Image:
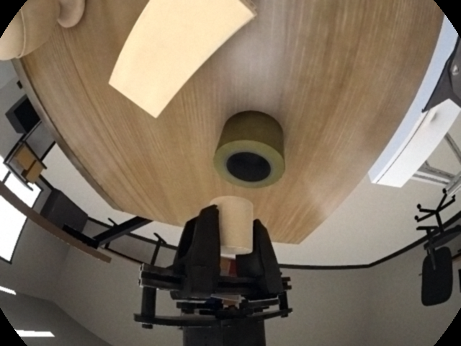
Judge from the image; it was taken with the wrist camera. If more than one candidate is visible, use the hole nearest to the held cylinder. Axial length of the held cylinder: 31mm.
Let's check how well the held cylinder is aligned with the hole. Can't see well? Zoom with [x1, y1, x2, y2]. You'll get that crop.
[150, 130, 320, 300]
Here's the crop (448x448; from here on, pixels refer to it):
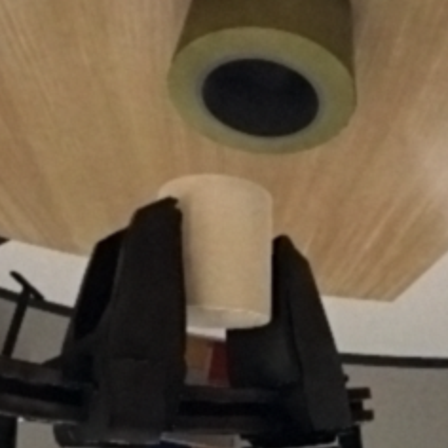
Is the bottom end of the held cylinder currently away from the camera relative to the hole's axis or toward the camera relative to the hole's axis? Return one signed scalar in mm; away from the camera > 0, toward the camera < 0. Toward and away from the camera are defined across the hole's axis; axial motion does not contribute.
+7.4
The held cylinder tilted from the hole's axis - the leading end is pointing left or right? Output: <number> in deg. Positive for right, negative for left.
-7
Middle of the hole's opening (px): (260, 101)
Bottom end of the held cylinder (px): (215, 198)
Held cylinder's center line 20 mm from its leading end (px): (211, 274)
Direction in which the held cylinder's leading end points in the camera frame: [0.05, -0.83, 0.55]
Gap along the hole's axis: 27.5 mm
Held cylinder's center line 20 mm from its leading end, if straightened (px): (201, 271)
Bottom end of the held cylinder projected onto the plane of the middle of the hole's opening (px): (232, 113)
